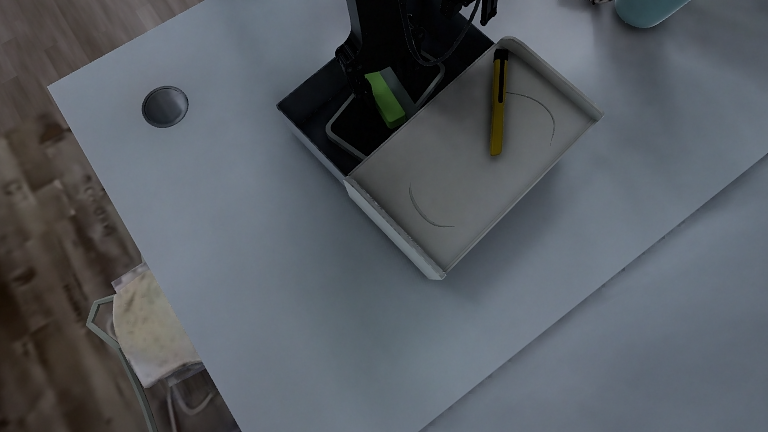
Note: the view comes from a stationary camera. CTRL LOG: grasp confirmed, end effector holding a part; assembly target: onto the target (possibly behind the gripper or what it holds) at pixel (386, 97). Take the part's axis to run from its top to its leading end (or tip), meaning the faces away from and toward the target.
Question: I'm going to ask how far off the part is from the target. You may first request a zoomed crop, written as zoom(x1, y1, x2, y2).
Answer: zoom(240, 0, 500, 260)
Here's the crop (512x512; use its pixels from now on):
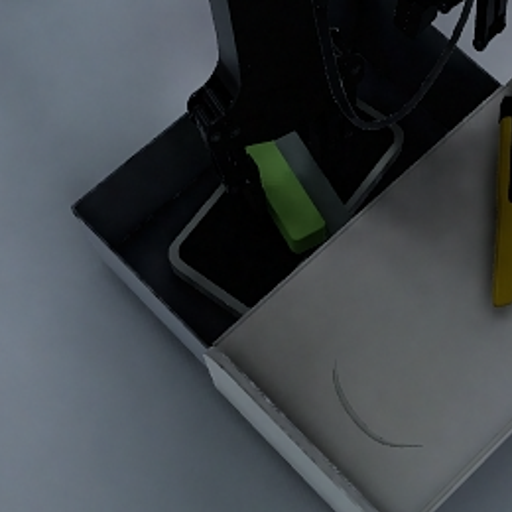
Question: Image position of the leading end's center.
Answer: (289, 187)
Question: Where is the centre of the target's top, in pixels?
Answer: (288, 192)
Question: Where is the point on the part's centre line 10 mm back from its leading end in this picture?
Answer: (288, 176)
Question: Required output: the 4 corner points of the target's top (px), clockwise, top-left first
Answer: (315, 69), (412, 131), (259, 327), (159, 256)
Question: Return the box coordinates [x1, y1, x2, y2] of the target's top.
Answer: [159, 69, 412, 327]
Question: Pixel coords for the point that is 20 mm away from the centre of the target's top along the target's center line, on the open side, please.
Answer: (289, 174)
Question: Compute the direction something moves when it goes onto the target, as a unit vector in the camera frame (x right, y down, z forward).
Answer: [-0.01, 0.19, 0.98]
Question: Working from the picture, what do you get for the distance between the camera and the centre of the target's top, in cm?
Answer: 41.5 cm
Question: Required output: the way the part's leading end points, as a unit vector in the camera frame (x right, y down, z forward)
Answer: [0.05, 0.27, 0.96]
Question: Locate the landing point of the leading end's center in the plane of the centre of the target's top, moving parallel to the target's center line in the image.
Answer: (289, 194)
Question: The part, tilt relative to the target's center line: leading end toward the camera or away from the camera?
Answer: toward
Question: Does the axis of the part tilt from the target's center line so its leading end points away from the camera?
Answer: no
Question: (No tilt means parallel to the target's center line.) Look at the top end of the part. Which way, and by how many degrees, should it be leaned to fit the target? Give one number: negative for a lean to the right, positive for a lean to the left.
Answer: -3°
